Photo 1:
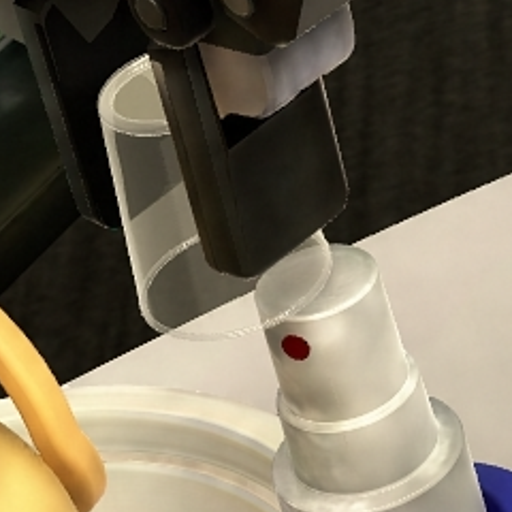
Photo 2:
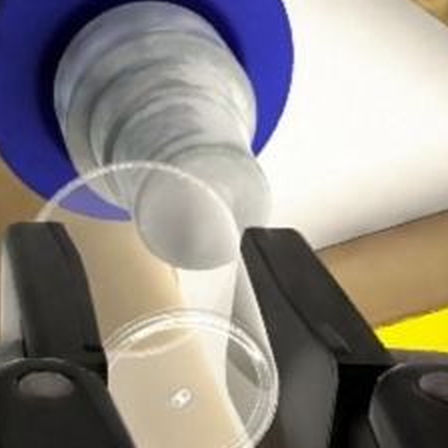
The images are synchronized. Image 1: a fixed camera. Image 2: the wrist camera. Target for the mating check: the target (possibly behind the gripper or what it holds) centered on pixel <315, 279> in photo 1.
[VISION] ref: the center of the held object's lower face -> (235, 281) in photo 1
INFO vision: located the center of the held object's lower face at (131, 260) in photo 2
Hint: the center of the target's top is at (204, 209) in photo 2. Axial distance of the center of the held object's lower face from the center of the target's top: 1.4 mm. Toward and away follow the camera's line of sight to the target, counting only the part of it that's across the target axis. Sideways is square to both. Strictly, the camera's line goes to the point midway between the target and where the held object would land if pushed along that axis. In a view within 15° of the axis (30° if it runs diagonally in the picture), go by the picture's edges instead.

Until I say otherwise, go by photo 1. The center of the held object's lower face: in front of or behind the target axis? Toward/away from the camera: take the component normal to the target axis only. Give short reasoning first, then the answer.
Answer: Photo 1: leading end at (235, 281), target at (315, 279)
Photo 2: leading end at (131, 260), target at (204, 209)
Let g be the gap along the axis, d the offset away from photo 1's camera, and s the offset to the right in photo 1
s ≈ -10.5 mm
In photo 1 it looks 2.9 mm out along the axis: 0.83 g + 0.55 d + 0.01 s = 2.9
In photo 2 it looks 1.9 mm out along the axis: 0.45 g - 0.81 d - 0.37 s = 1.9
Solving: g = 1.5 mm, d = 3.3 mm
Answer: Behind
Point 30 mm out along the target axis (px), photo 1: (259, 99)
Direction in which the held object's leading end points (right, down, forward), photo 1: [0.29, 0.82, 0.49]
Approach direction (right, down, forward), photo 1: [0.29, 0.82, 0.49]
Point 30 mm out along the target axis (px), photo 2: (260, 324)
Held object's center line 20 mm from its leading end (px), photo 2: (159, 338)
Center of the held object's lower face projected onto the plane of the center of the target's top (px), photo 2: (130, 255)
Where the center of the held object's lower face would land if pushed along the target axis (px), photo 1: (238, 289)
